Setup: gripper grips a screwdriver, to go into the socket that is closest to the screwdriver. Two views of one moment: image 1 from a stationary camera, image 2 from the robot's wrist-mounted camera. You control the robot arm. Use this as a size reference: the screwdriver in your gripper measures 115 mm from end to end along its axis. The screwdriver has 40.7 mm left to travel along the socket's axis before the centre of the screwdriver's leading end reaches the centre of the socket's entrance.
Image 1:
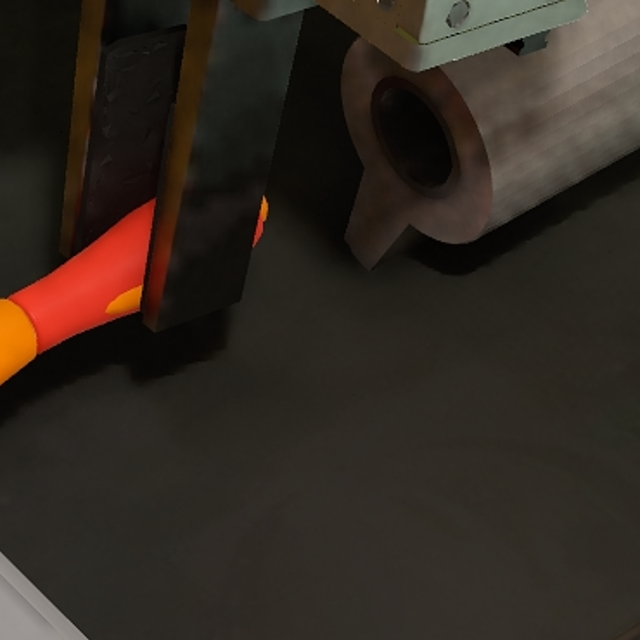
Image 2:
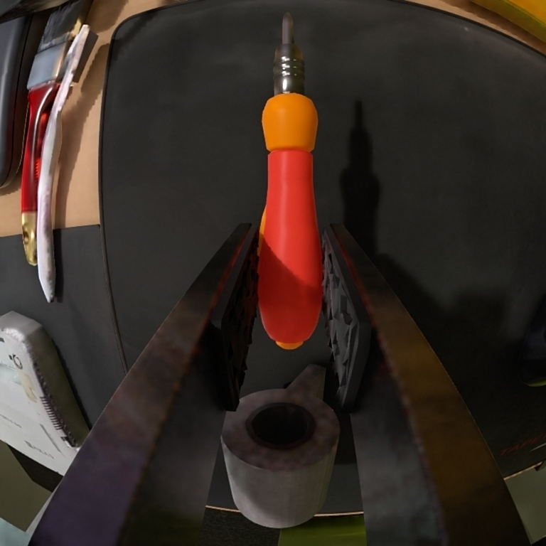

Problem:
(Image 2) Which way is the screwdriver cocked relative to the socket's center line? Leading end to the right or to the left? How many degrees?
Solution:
0°
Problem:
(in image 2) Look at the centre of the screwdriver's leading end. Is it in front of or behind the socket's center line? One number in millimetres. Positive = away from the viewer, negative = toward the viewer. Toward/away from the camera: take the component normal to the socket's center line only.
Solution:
-3.0
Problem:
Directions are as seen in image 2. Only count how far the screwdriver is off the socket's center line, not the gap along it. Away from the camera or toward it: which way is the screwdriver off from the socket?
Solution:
toward
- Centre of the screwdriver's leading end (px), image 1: (260, 198)
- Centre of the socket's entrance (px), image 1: (415, 138)
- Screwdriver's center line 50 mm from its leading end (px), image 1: (71, 300)
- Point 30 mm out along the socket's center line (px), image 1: (309, 195)
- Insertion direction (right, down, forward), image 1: [0.76, -0.43, 0.49]
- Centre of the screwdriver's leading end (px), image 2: (289, 346)
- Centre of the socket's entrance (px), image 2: (279, 423)
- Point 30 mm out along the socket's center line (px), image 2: (280, 367)
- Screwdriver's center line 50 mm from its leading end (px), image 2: (290, 194)
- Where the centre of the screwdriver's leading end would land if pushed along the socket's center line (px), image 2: (287, 428)
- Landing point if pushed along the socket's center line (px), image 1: (405, 121)
